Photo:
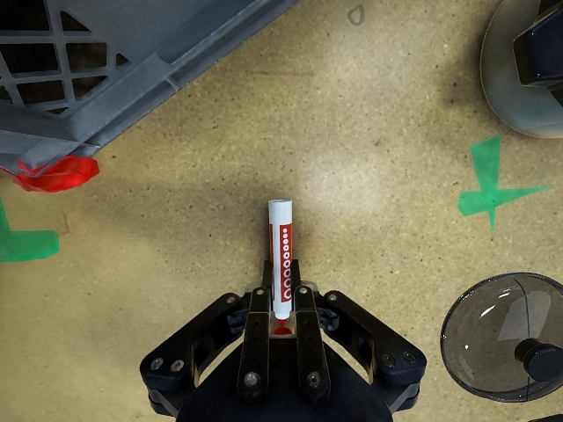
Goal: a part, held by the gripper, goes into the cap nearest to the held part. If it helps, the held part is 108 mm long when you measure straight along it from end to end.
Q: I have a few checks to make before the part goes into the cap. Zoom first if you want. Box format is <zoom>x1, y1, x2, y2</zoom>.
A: <zoom>240, 260, 340, 360</zoom>
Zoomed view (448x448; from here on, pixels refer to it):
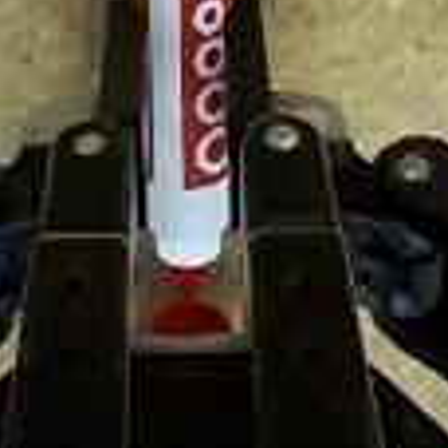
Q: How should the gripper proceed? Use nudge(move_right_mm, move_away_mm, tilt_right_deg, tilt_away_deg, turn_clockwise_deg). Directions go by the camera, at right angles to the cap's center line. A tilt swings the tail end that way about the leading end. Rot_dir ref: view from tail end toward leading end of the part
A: nudge(0.0, -1.6, 0, 0, 0)
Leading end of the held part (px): (189,294)
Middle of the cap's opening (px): (190,329)
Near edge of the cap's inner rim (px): (190,354)
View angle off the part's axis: 54°
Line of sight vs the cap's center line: 53°
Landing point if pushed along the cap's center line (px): (190,323)
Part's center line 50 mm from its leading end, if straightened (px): (182,44)
